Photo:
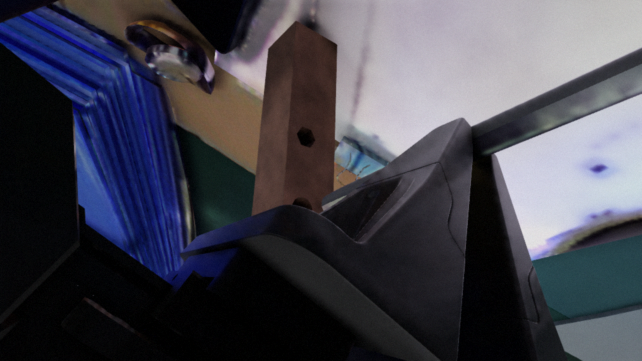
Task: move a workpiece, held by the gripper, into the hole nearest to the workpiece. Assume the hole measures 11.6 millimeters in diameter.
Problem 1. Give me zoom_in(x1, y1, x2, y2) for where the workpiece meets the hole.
zoom_in(260, 150, 360, 250)
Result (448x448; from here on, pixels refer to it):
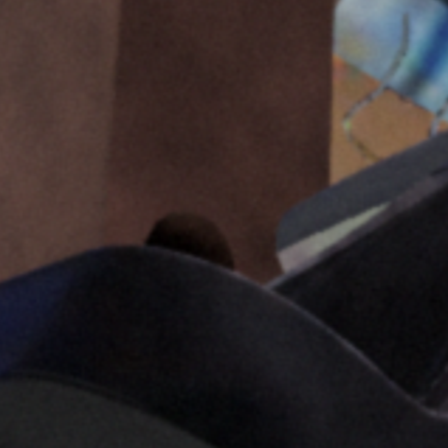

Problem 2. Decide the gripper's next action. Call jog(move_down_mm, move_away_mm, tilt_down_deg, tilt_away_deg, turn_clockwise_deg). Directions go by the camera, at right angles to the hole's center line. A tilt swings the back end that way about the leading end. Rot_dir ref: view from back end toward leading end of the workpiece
jog(-2.3, -0.8, 5, 1, 0)
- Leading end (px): (308, 253)
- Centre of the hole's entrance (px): (189, 264)
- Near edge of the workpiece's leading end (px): (271, 265)
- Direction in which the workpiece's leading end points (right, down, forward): [-0.58, 0.31, 0.75]
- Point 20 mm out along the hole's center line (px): (311, 227)
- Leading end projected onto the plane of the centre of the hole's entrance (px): (202, 284)
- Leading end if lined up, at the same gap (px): (295, 232)
